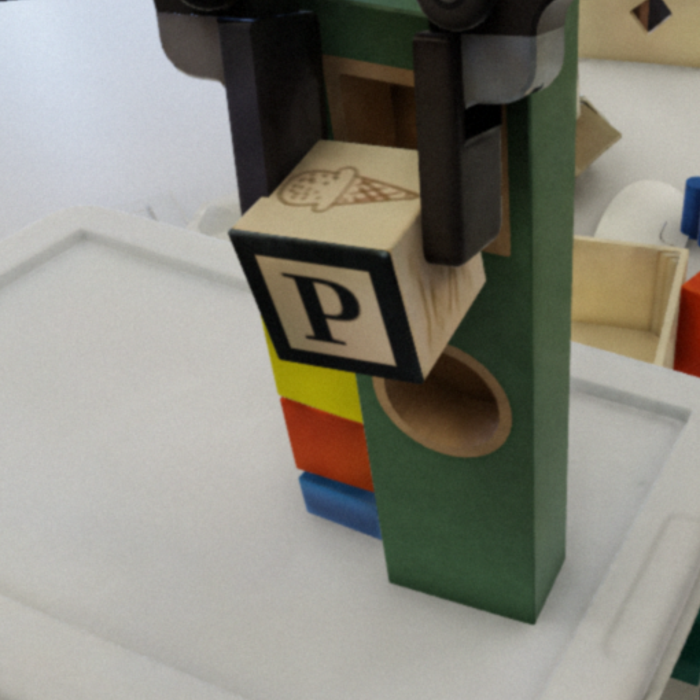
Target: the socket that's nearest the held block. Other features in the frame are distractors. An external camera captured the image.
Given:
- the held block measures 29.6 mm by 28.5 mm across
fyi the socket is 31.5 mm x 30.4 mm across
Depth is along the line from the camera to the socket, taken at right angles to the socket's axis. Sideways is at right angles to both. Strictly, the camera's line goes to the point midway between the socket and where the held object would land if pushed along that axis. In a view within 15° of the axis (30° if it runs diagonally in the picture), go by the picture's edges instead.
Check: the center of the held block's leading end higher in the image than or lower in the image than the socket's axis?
lower

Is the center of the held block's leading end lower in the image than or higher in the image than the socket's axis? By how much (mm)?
5.0 mm lower

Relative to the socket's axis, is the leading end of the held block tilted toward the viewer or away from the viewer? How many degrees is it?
3° toward

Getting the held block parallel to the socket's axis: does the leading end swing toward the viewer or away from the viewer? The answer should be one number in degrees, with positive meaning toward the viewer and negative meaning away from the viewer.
-3

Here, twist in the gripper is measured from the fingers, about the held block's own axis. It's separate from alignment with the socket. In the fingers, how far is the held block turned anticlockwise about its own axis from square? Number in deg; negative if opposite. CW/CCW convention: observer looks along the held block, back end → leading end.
1

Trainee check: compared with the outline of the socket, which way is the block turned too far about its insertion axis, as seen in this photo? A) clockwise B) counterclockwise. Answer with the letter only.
B

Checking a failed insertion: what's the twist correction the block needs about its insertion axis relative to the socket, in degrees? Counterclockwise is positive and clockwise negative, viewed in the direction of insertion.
-5°

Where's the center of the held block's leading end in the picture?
(405, 211)

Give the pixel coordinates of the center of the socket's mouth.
(419, 159)

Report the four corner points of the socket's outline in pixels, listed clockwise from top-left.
(338, 72), (490, 100), (495, 240), (358, 211)

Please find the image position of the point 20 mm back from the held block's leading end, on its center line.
(356, 273)

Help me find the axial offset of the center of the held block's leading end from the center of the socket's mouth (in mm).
13.2

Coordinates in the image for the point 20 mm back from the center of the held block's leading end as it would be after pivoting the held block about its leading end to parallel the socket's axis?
(353, 265)

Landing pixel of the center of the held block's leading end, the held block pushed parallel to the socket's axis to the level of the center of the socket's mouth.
(435, 180)
